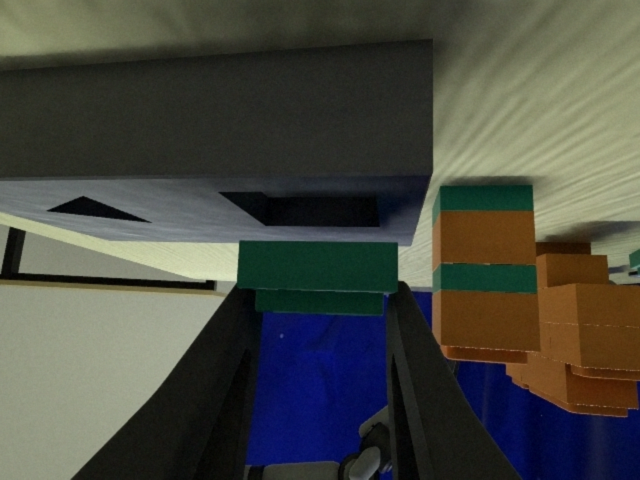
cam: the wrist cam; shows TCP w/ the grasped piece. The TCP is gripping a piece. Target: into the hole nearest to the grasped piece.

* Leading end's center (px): (325, 251)
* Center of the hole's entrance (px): (309, 211)
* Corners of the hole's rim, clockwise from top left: (217, 191), (375, 190), (379, 227), (265, 226)
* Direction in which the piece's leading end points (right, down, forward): [0.03, -0.99, 0.15]
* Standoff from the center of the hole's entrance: 9.2 mm
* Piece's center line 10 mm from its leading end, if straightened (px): (323, 293)
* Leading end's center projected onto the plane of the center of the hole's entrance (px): (327, 213)
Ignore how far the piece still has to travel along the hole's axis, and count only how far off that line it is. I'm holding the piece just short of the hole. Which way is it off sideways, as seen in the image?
Right.
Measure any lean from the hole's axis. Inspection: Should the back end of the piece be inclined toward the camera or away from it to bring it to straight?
The back end should be inclined 2° toward the camera.
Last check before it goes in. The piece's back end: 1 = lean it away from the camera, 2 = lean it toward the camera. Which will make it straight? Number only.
2
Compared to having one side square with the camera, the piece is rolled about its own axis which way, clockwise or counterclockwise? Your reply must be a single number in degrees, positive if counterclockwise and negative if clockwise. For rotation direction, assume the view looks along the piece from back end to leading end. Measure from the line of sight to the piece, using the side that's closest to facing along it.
7
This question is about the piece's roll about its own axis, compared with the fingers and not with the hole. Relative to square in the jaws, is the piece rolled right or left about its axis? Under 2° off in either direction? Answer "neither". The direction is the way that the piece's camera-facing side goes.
Left
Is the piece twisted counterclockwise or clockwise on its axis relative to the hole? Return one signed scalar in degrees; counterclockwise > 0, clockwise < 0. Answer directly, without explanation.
-3
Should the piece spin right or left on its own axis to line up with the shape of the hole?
Left
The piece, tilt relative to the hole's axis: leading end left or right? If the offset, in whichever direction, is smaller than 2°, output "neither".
neither
